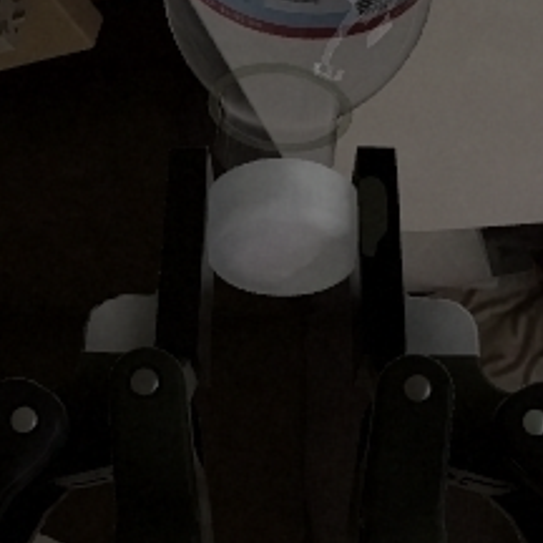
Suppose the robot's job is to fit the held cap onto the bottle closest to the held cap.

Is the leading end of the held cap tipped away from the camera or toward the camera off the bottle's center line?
Away
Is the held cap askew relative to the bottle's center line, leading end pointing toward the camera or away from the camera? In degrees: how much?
7° away
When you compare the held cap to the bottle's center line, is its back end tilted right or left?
Right
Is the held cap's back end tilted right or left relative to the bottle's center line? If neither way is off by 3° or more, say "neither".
Right
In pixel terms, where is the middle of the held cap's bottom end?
(283, 206)
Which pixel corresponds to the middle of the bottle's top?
(274, 155)
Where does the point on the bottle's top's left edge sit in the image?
(213, 148)
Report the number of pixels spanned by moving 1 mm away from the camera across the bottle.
3.0
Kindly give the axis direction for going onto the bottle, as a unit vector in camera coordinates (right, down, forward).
[0.10, -0.85, 0.52]
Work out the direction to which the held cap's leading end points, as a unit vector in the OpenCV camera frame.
[0.01, -0.79, 0.61]
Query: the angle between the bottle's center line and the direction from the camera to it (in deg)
57
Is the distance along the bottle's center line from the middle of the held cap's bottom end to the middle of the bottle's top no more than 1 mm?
No
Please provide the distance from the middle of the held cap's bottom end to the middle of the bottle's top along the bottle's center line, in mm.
8.8
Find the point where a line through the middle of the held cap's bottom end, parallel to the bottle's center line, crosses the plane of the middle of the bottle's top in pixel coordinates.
(288, 165)
